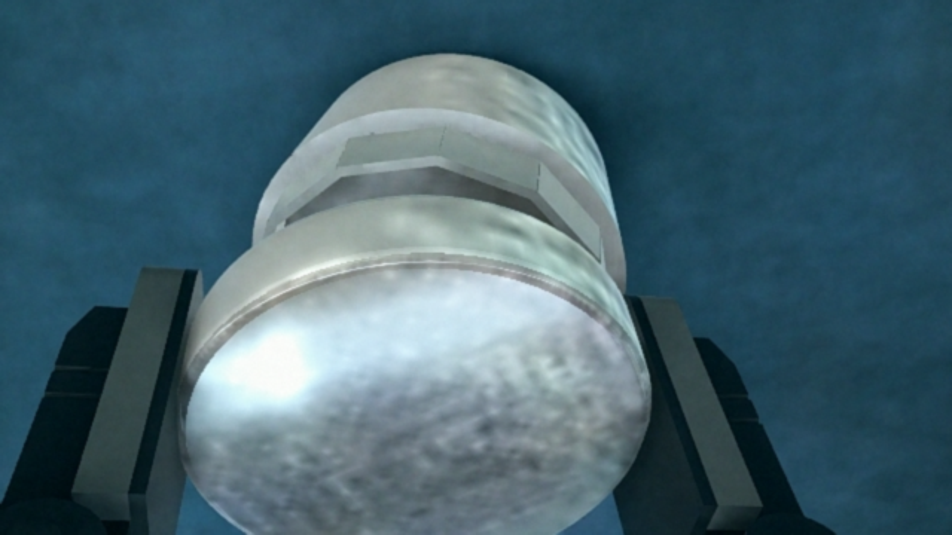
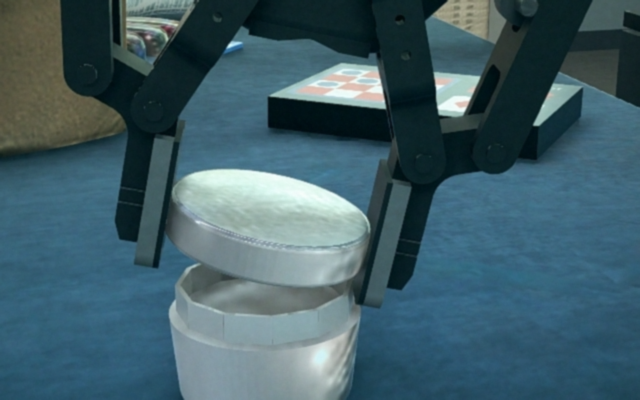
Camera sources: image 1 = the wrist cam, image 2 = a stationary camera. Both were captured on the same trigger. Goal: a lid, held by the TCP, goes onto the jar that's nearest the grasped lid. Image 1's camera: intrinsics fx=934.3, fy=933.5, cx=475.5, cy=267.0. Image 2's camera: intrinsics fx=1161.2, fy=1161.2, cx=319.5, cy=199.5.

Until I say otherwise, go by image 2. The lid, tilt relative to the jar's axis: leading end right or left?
Left
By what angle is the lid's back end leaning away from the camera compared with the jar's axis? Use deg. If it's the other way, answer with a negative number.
-2.1
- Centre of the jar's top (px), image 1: (428, 315)
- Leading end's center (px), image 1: (414, 371)
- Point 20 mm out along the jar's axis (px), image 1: (404, 418)
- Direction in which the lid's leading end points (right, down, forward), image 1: [-0.09, -0.63, 0.77]
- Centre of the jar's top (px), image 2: (265, 281)
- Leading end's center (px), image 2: (264, 243)
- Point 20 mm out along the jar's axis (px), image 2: (264, 214)
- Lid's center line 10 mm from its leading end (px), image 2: (271, 211)
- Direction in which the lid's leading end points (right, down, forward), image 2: [-0.21, 0.92, 0.33]
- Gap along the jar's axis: 1.1 cm
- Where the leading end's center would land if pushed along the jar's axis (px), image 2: (264, 281)
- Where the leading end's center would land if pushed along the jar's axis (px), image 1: (427, 316)
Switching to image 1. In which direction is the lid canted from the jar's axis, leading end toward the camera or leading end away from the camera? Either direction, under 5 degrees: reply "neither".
neither
